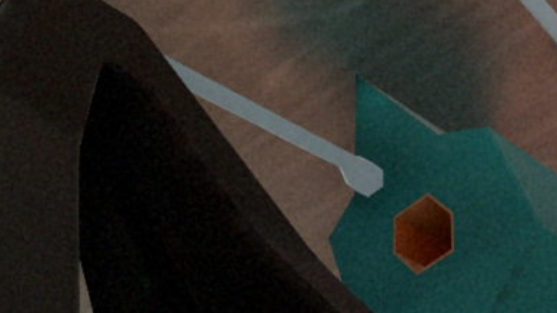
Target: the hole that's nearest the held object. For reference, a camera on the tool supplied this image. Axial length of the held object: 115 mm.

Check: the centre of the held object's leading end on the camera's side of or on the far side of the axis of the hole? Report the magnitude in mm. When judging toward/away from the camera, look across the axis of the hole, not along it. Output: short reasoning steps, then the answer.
Leading end at [375, 182], hole at [422, 233]
Gap along the axis ≈ 3.6 mm
Pushed straight in, it lands at [392, 192]
Its miss has a component of 45.8 px away from the camera
Scale that way ≈ 5.96 px/mm
Offset = 45.8 / 5.96 = 7.7 mm
=> 7.7 mm to the far side
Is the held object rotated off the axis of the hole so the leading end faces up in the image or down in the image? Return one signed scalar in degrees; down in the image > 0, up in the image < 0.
-2
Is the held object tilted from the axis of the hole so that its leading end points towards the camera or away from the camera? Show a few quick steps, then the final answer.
If it were straight, the held object would be seen about 44° from end-on
It's seen about 41° from end-on
Its tail end leans 44 - 41 = 3° towards the camera, so its leading end points away from the camera
=> away
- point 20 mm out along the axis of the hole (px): [319, 176]
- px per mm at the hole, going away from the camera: 6.3
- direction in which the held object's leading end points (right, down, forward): [0.75, 0.41, 0.52]
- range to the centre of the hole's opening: 12.9 cm
